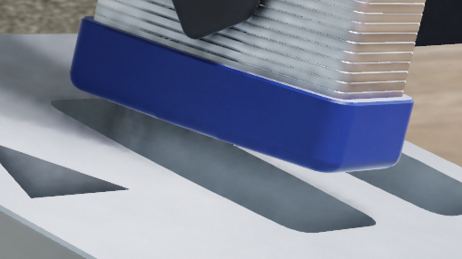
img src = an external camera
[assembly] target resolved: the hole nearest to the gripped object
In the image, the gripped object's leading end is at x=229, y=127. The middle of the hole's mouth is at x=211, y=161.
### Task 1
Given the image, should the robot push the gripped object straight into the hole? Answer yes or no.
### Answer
No. Swing the gripped object's back end 5.5 degrees right and 3.7 degrees towards the camera, pivoting on its leading end. Shift the gripped object 1.0 mm left and 1.4 mm towards the camera. Then slide it straight in.
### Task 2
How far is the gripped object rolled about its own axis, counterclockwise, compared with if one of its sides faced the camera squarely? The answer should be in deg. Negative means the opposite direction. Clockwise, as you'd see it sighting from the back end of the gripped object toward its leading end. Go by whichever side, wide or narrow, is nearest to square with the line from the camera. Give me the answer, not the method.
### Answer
-30.9
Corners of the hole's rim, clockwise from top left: x=35, y=100, x=137, y=96, x=389, y=223, x=295, y=235
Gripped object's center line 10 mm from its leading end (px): x=243, y=67
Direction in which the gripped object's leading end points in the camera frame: [-0.20, 0.96, 0.21]
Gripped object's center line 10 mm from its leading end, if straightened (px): x=249, y=69
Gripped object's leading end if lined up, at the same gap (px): x=222, y=127
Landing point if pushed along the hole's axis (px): x=217, y=161
